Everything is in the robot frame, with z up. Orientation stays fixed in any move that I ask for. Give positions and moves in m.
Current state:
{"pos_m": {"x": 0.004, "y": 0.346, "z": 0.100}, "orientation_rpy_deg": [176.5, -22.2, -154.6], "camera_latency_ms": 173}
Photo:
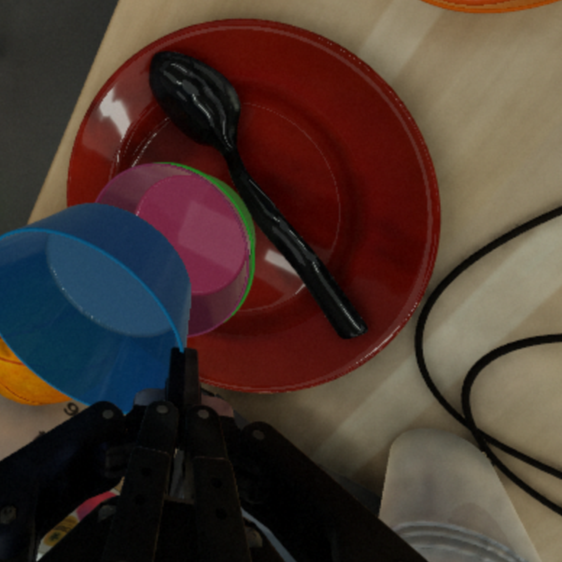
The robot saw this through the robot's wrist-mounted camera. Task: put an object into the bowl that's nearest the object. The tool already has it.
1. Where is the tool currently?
{"x": 0.004, "y": 0.346, "z": 0.100}

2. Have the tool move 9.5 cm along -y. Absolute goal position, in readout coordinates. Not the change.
{"x": 0.004, "y": 0.251, "z": 0.100}
